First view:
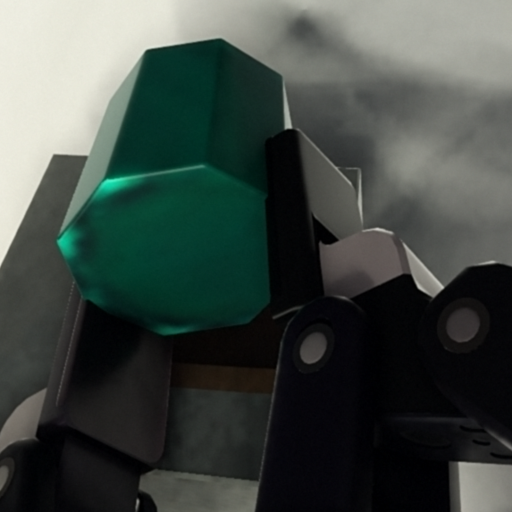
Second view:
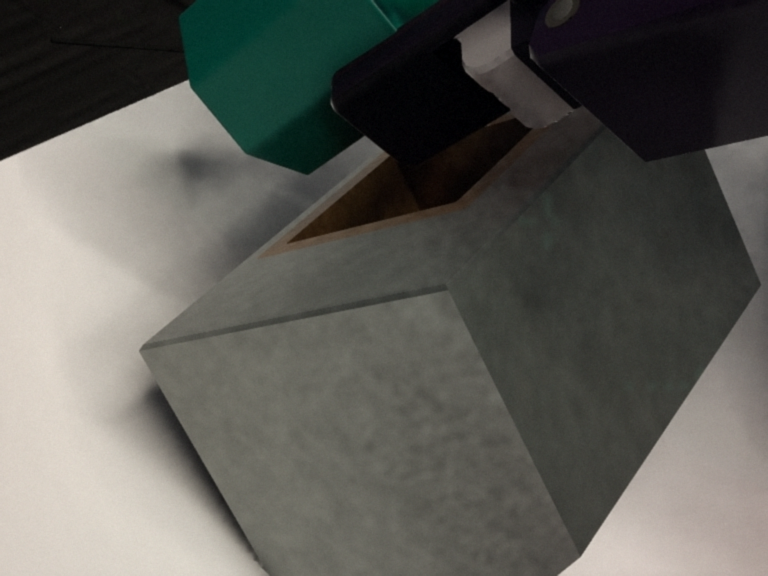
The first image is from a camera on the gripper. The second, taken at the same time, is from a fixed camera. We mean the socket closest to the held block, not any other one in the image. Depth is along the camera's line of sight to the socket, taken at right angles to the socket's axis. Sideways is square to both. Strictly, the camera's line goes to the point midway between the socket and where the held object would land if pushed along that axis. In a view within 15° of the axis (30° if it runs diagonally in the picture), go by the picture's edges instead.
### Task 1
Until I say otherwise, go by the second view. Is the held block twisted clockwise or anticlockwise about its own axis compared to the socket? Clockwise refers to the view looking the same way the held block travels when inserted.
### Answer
Anticlockwise

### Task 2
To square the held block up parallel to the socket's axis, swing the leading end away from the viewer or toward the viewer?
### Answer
Away

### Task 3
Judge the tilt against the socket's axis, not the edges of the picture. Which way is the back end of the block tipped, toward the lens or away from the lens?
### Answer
Away from the lens

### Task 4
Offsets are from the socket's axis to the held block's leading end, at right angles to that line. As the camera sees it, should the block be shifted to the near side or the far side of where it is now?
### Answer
the far side

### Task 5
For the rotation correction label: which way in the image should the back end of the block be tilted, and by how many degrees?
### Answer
Right, 12°

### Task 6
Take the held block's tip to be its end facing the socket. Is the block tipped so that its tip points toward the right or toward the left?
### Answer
Its tip points toward the right.
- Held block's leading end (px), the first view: (213, 246)
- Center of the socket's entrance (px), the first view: (227, 269)
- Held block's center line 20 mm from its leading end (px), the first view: (191, 174)
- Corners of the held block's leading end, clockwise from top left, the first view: (180, 185), (259, 175), (256, 324), (155, 337)
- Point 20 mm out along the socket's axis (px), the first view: (210, 222)
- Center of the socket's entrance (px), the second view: (420, 175)
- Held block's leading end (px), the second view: (396, 107)
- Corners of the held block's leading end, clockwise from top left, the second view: (340, 139), (492, 32), (461, 70), (303, 180)
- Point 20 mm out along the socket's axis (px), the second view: (373, 79)
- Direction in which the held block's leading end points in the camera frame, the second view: [0.62, 0.76, 0.20]
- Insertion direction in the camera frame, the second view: [0.44, 0.85, 0.29]
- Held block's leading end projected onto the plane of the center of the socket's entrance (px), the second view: (428, 173)
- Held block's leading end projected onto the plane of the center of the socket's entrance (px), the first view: (225, 277)
